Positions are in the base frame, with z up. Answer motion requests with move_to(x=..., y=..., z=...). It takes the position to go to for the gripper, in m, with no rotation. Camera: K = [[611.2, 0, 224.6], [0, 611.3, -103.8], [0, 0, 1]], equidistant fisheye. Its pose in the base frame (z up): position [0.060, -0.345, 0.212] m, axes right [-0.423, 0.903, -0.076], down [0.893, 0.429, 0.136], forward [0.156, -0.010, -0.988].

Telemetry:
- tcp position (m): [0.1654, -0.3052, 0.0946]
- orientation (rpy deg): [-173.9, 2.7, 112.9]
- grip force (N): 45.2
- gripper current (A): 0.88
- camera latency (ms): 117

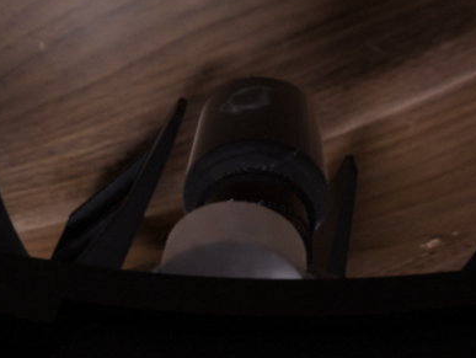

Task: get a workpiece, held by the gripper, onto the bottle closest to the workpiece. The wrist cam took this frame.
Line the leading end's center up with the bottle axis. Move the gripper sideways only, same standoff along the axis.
move_to(x=0.1674, y=-0.2994, z=0.0946)

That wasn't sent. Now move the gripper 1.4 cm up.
move_to(x=0.1654, y=-0.3052, z=0.1086)
